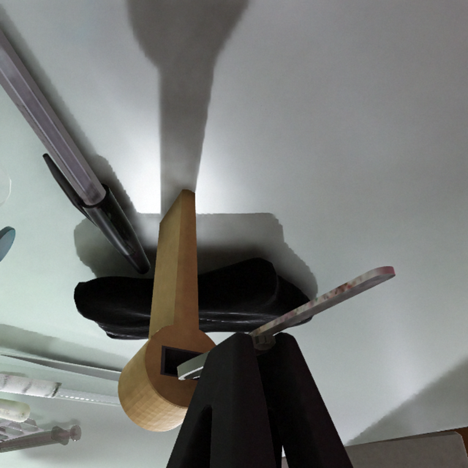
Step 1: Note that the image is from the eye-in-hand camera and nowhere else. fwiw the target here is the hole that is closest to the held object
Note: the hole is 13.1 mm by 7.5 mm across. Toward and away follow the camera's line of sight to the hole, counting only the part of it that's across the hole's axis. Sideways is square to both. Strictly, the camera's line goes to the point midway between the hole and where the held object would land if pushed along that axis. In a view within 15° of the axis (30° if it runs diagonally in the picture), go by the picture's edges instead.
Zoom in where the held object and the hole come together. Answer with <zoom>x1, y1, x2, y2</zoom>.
<zoom>130, 300, 260, 430</zoom>
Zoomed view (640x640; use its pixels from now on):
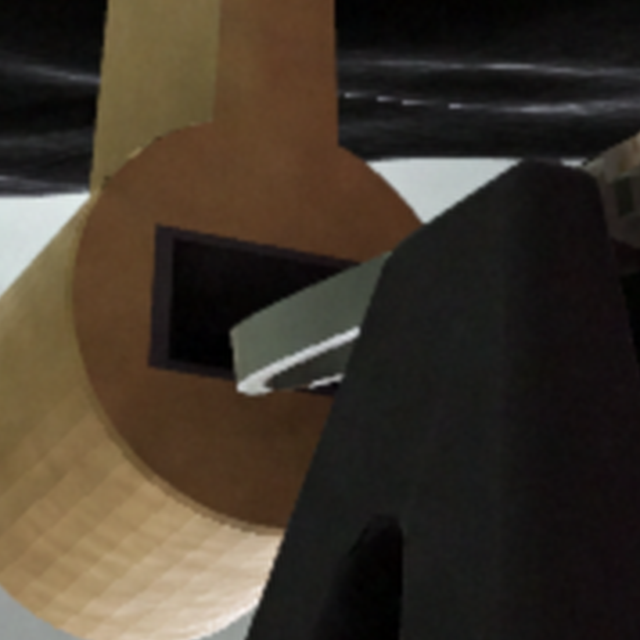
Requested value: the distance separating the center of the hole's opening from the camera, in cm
16.1 cm
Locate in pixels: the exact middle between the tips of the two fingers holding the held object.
[595, 202]
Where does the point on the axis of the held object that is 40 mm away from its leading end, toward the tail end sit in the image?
[616, 196]
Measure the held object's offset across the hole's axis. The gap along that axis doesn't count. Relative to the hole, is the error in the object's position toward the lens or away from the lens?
Toward the lens
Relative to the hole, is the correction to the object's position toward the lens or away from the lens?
Away from the lens
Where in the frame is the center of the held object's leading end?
[271, 365]
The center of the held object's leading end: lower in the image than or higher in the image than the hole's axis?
Lower
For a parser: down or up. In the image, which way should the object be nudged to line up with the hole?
up
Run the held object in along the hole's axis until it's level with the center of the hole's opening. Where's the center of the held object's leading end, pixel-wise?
[230, 400]
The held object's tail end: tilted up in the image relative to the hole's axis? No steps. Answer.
No
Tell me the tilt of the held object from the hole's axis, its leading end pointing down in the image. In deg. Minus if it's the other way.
-6
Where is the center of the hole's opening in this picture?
[274, 315]
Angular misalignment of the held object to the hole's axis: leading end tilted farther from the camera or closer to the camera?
Farther
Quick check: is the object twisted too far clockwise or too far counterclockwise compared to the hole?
counterclockwise
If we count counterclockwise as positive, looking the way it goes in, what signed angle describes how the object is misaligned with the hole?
13°
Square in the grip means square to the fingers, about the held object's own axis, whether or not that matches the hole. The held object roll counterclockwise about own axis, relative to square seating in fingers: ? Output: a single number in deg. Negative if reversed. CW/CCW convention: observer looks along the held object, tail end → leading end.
14
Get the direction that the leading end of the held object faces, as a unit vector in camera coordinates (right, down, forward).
[-0.45, 0.39, 0.80]
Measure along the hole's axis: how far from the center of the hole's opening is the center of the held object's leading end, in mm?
5.8 mm
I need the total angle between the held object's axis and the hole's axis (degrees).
10°
